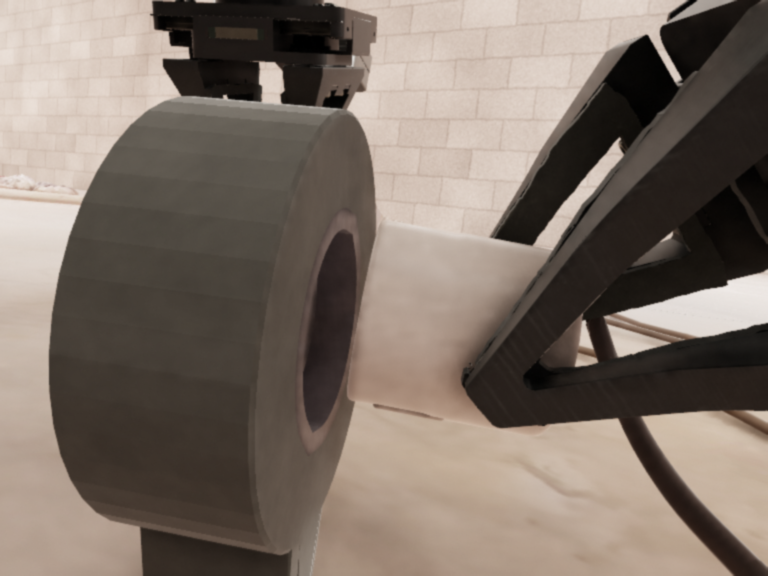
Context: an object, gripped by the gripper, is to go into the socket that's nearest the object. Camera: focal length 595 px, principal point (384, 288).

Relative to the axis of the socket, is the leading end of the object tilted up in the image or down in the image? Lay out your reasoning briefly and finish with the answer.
Leading end at (364, 308)
30 mm back along its center line: (493, 333)
If it were straight, that would be at (496, 326)
The difference has a component of 6.8 px down in the image
At about 4.47 px/mm, that's 6.8 / 4.47 = 1.5 mm
Its tail end leans asin(1.5 / 30) = 3° that way, so its leading end points up in the image
Answer: up
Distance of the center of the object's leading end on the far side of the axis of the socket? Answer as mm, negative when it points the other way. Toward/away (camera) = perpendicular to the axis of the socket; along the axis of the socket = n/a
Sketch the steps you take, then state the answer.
Leading end at (364, 308), socket at (333, 328)
Gap along the axis ≈ 4.9 mm
Pushed straight in, it lands at (343, 305)
Its miss has a component of 6.2 px away from the camera
Scale that way ≈ 0.97 px/mm
Offset = 6.2 / 0.97 = 6.4 mm
Answer: +6.4
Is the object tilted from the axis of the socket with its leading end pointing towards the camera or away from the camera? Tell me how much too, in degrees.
towards, 8°
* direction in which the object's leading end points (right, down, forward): [-0.98, -0.19, 0.01]
